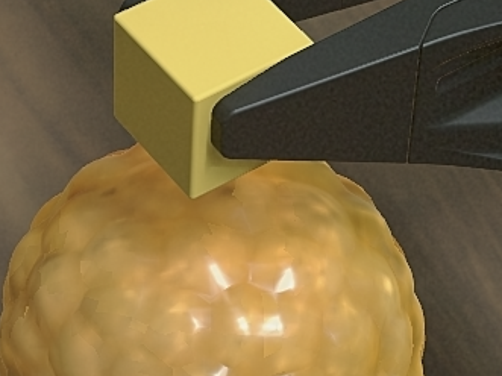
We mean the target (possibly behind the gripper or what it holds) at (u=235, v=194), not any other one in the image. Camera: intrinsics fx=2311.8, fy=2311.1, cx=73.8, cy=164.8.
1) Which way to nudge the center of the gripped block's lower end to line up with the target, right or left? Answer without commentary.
right

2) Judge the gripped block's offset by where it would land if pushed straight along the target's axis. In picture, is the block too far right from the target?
No

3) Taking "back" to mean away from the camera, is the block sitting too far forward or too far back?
too far forward

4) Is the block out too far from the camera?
No
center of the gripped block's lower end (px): (209, 130)
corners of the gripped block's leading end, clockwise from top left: (112, 116), (226, 62), (307, 145), (191, 202)
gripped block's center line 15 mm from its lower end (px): (211, 69)
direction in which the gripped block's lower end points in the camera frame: [0.01, 0.69, 0.73]
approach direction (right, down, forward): [0.03, 0.67, 0.74]
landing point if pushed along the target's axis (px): (207, 213)
